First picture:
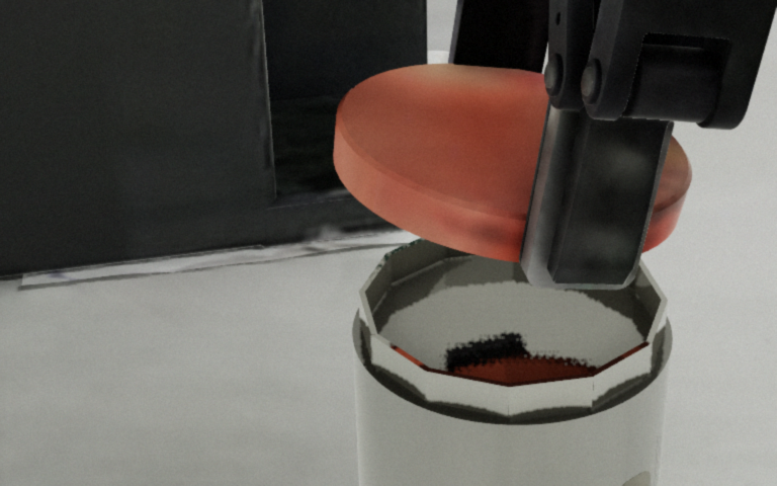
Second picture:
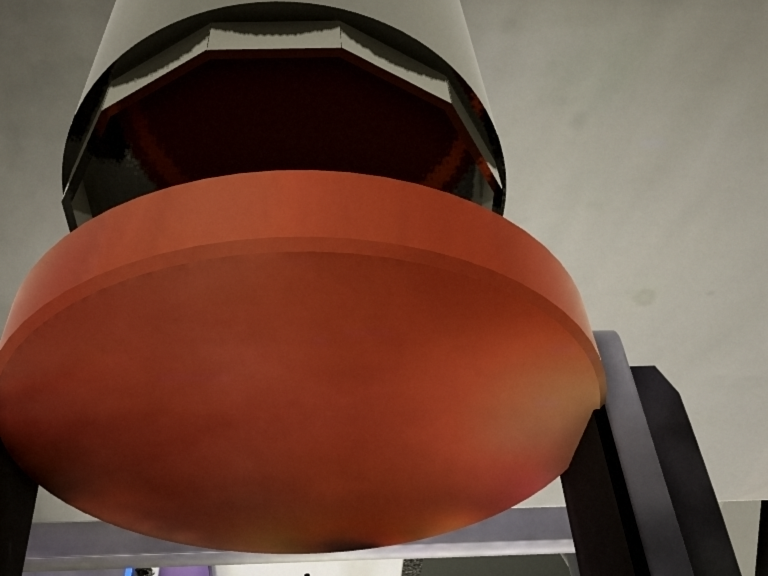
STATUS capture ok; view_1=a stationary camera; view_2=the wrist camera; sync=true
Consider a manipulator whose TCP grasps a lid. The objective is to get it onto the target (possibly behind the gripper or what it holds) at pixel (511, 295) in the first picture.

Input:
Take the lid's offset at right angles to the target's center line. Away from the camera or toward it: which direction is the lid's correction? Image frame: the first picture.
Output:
Toward the camera.
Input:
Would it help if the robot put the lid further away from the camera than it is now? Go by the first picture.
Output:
No
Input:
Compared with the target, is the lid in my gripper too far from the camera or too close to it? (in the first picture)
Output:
It's too far from the camera.
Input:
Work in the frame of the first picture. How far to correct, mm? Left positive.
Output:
-2 mm
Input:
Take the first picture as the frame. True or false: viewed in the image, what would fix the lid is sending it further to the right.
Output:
True
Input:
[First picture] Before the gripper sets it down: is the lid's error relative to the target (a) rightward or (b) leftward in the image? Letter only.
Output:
b
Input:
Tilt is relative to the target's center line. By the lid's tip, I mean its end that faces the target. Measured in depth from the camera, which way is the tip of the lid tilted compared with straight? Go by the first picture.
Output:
Toward the camera
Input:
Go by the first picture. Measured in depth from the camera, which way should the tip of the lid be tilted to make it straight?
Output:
Away from the camera
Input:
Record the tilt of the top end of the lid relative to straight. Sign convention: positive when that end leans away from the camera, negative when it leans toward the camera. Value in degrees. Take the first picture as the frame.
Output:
2°
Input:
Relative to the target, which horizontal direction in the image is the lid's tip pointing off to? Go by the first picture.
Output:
Left
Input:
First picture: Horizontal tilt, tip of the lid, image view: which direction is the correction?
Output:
Right
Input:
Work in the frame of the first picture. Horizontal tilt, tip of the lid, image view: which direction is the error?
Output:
Left
